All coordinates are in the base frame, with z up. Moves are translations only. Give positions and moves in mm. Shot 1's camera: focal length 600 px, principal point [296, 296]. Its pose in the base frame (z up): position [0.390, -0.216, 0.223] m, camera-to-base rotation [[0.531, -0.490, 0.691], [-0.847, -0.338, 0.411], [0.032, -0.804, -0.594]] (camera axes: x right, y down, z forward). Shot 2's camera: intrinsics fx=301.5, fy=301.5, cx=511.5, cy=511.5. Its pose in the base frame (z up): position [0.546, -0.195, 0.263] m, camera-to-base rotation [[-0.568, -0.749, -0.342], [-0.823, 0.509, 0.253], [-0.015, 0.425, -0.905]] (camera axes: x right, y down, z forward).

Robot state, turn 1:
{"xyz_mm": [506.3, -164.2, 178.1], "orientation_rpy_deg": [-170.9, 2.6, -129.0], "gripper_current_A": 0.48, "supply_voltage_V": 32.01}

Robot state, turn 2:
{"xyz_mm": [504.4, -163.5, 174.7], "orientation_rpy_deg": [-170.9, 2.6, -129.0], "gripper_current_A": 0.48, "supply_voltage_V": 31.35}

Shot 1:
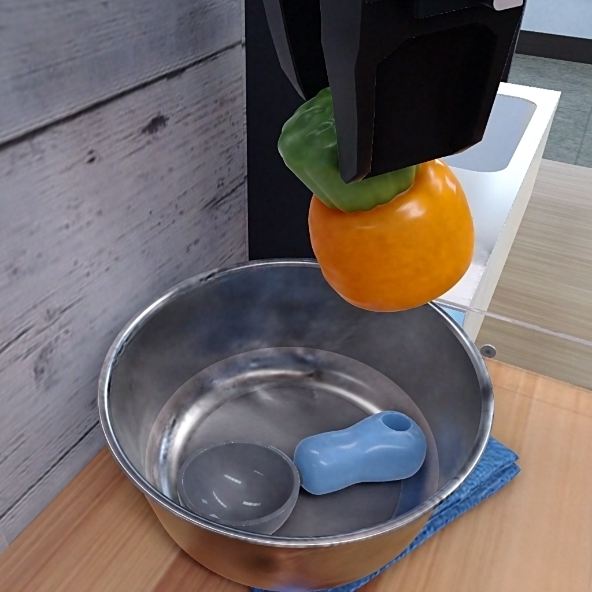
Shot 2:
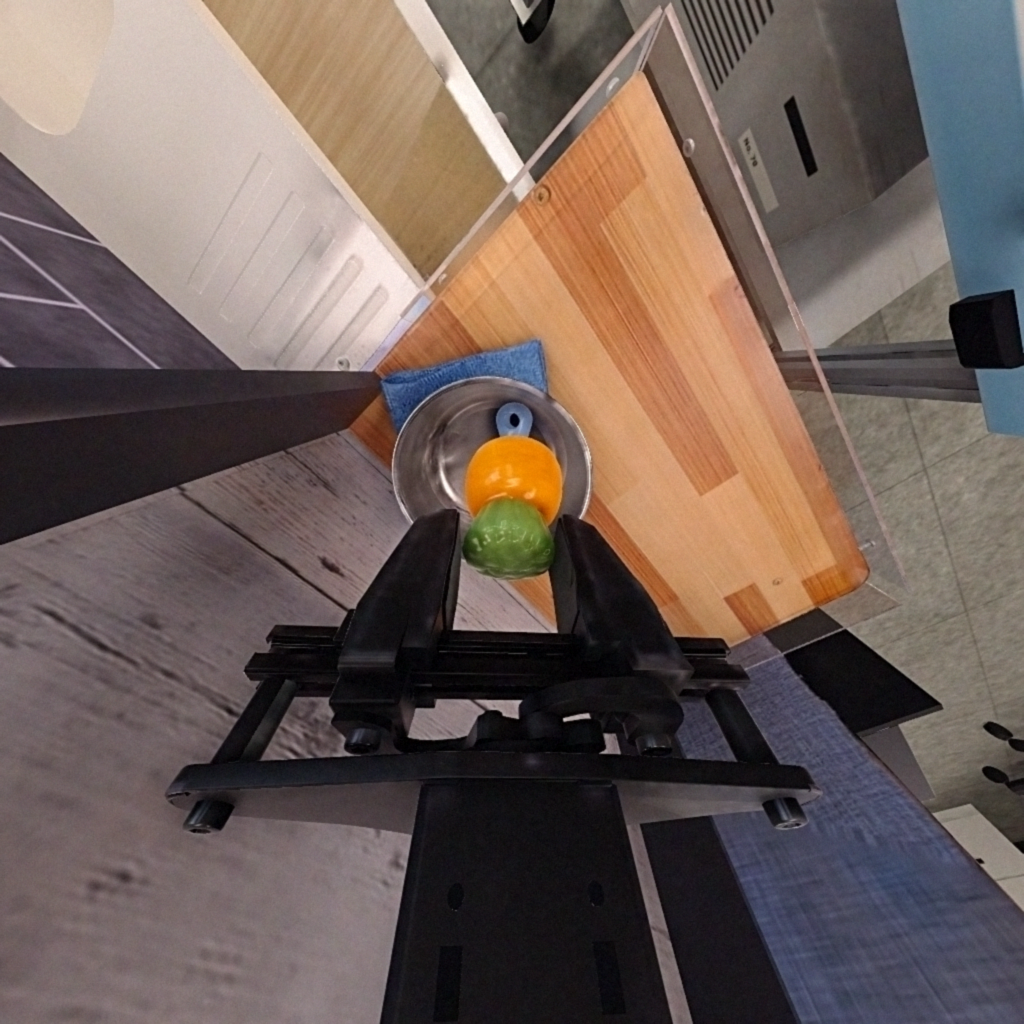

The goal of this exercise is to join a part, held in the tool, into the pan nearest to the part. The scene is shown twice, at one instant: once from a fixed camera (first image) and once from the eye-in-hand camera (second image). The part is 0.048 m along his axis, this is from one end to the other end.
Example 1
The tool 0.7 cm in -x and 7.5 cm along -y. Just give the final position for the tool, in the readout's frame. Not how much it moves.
[497.4, -238.5, 174.7]
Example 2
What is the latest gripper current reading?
0.48 A
